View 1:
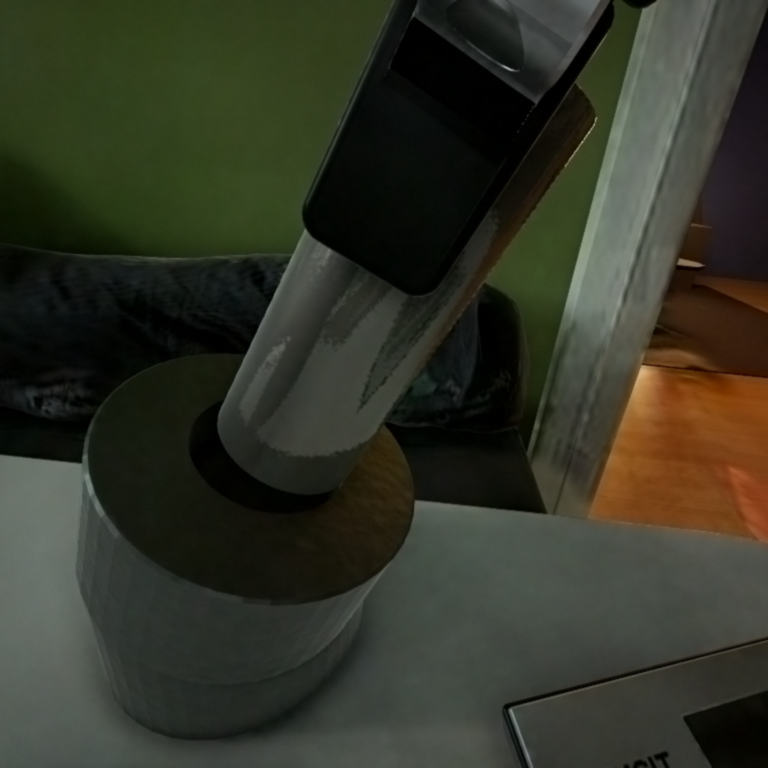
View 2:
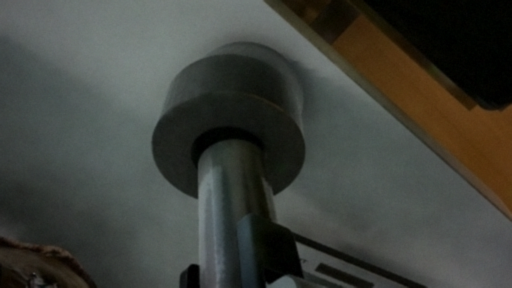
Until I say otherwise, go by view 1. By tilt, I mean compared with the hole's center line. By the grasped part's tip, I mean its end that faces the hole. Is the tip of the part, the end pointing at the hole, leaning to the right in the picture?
No
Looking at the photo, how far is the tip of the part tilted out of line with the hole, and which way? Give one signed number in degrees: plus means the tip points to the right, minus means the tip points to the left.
-6°
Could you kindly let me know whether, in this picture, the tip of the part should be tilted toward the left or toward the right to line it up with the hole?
The tip should be tilted toward the right.
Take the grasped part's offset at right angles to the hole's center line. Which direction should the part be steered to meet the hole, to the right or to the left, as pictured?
It should be steered to the left.
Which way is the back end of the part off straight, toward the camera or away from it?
Away from the camera, by 4°.
